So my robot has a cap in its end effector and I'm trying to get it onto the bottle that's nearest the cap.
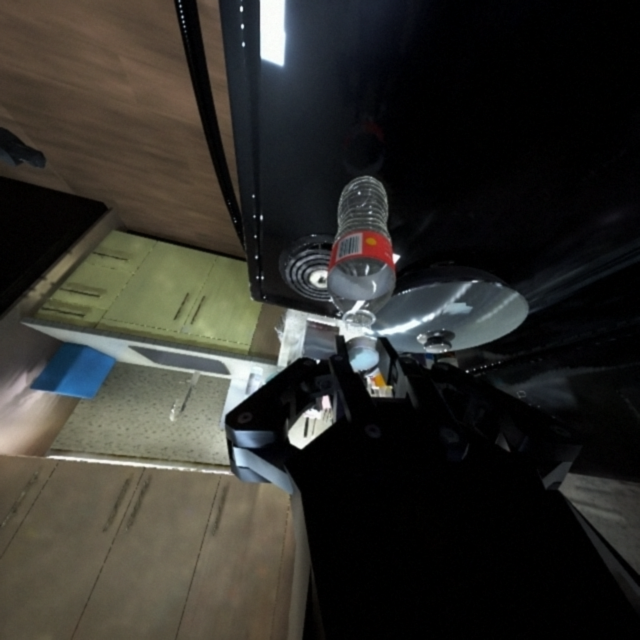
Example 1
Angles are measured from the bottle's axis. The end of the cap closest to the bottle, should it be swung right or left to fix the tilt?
It should be swung right.
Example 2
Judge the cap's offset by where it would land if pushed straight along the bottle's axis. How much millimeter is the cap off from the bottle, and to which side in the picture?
1.7 mm to the right
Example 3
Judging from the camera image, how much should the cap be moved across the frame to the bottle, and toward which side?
1.7 mm toward the left
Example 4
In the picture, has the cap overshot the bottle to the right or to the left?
It has overshot to the right.
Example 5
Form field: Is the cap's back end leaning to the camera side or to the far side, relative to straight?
The back end leans 21° to the camera side.
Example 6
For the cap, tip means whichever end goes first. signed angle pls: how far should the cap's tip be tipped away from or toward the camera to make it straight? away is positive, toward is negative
-21°
